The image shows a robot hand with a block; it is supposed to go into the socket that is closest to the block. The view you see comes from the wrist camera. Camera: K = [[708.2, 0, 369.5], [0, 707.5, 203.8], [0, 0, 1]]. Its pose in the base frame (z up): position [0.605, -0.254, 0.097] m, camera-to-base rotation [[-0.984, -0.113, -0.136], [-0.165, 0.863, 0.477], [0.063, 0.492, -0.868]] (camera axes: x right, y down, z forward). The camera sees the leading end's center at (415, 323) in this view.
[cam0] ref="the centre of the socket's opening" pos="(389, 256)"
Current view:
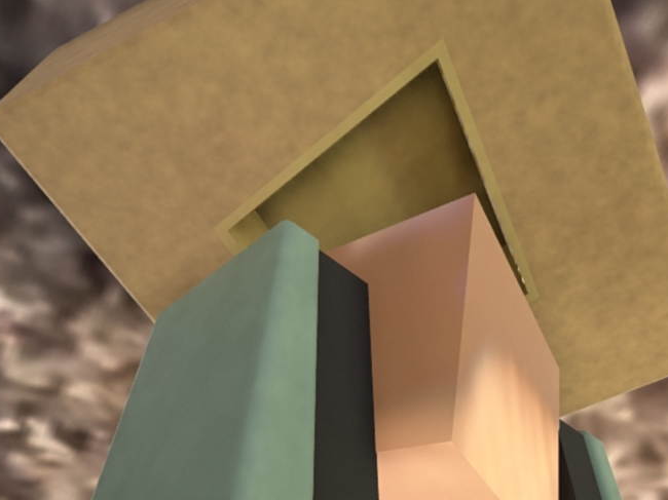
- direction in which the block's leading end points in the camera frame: [0.16, -0.77, 0.61]
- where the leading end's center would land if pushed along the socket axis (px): (405, 266)
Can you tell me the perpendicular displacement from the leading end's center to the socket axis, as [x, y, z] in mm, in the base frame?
[2.7, -1.5, 0.0]
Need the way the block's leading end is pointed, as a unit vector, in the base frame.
[-0.16, -0.40, -0.90]
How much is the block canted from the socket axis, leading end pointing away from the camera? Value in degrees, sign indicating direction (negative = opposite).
-20
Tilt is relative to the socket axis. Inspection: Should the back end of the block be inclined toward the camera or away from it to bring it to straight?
The back end should be inclined 20° toward the camera.
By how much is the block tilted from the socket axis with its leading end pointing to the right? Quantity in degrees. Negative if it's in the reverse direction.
+16
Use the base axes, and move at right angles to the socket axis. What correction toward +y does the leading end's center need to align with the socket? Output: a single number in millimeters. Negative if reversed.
-1.5
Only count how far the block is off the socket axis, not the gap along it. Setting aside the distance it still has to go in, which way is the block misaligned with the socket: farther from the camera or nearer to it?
Farther
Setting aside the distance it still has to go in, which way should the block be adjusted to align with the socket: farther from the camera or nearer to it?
Nearer
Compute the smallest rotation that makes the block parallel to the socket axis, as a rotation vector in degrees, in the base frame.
[24, -9, 0]
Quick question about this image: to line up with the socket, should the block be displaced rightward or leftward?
It should be displaced leftward.
